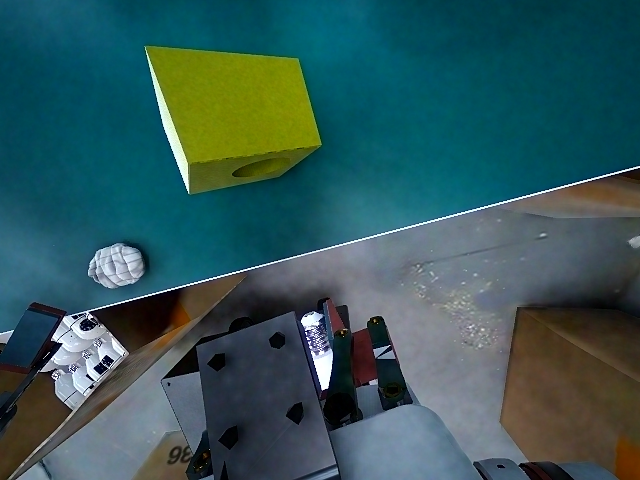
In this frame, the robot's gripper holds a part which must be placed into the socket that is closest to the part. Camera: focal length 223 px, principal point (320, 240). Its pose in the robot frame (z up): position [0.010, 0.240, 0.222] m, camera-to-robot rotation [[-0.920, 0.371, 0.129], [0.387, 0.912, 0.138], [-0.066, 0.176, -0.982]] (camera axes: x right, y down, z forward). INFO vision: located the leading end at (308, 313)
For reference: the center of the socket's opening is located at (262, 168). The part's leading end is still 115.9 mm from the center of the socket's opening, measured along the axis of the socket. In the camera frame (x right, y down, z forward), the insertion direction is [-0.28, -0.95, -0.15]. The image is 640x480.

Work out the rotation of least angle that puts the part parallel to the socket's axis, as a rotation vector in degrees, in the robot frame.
[-9, 1, -4]
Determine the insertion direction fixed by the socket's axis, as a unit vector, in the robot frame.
[-0.12, -0.99, 0.00]
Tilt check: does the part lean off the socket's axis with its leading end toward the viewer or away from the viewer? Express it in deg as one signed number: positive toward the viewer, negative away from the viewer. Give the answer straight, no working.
-10
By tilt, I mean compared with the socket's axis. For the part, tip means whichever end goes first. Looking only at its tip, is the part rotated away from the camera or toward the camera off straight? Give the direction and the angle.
Away from the camera, 10°
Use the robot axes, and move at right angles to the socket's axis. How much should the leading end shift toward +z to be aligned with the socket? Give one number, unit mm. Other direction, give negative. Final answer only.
-2.2
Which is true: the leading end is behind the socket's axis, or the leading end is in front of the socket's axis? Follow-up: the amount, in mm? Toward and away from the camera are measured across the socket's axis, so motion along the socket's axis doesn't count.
Unclear from this view: probably between 10.0 mm in front and 4.0 mm behind. A closer look or another angle would help.
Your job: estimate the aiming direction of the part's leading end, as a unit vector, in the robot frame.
[-0.04, -0.99, -0.16]
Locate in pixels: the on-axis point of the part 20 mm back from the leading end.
(317, 337)
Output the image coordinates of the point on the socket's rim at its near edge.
(260, 160)
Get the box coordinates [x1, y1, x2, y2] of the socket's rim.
[232, 157, 291, 177]
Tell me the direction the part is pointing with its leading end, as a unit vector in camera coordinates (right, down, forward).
[-0.33, -0.94, 0.01]
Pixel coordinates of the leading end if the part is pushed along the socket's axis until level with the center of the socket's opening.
(262, 167)
